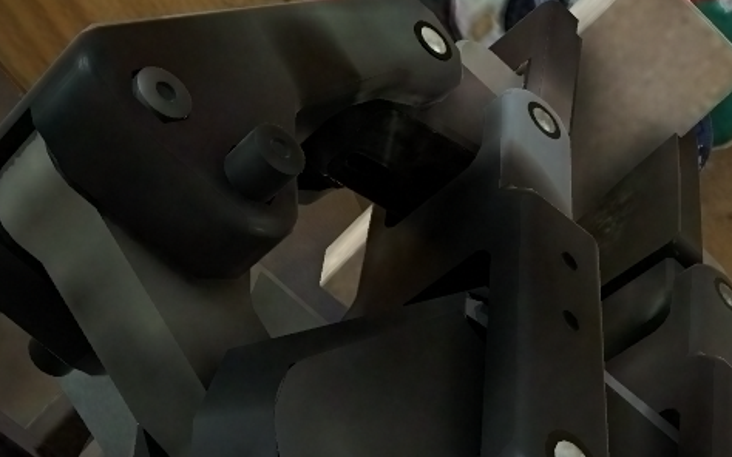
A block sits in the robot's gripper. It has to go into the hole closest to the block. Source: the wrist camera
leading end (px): [373, 310]
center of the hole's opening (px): [310, 340]
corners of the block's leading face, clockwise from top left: [324, 249], [423, 332], [423, 373], [317, 286]
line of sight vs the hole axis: 64 degrees
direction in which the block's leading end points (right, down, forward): [-0.69, 0.67, 0.28]
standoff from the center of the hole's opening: 10.8 mm
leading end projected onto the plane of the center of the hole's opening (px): [332, 347]
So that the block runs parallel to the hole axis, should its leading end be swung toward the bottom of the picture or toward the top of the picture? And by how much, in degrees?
up, 1 degree
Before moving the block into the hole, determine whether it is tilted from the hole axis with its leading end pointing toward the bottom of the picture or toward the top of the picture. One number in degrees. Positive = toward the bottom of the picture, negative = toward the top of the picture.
+1
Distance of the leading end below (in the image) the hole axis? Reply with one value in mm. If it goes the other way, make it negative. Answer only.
+3.6
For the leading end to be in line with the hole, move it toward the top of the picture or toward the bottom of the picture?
up
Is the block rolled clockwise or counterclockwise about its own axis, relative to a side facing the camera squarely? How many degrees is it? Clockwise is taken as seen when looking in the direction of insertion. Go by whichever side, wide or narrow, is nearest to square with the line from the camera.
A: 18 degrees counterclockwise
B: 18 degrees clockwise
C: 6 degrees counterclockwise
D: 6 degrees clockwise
A
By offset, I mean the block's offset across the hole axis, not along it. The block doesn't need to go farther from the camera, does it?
No, it doesn't.
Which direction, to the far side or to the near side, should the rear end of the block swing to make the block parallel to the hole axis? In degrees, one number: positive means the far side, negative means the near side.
-1
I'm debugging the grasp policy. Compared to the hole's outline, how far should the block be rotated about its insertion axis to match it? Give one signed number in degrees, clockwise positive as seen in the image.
3°
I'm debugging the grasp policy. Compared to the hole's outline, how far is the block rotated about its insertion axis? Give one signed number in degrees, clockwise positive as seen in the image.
-3°
